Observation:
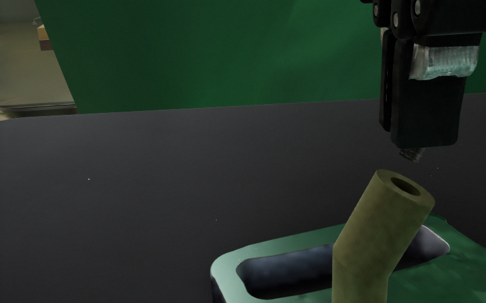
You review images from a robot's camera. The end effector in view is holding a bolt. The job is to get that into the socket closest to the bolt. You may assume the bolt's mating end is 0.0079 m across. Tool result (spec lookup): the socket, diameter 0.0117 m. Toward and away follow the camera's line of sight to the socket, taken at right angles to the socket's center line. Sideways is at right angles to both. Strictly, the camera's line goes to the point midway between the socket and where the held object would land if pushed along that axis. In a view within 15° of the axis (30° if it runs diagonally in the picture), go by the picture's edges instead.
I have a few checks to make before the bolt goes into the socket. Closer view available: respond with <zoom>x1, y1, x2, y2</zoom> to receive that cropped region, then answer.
<zoom>350, 110, 450, 210</zoom>
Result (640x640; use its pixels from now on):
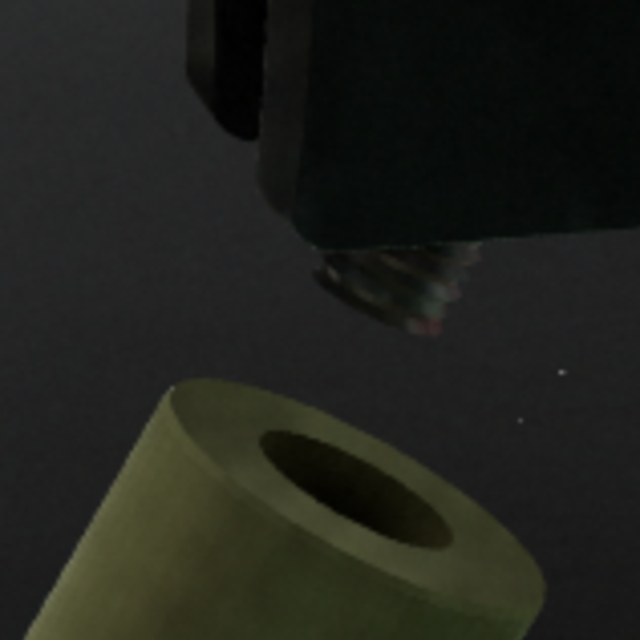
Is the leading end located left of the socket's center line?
yes
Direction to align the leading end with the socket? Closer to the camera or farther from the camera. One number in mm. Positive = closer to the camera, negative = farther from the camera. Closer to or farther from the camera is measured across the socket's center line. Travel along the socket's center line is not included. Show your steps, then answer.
Leading end at (376, 300), socket at (356, 489)
Gap along the axis ≈ 8.0 mm
Pushed straight in, it lands at (307, 416)
Its miss has a component of 39.9 px farther from the camera
Scale that way ≈ 4.84 px/mm
Offset = 39.9 / 4.84 = 8.2 mm
So: 8.2
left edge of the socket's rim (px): (260, 435)
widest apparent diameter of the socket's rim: 221 px
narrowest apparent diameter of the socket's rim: 60 px
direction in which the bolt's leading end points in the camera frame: [-0.35, 0.86, 0.36]
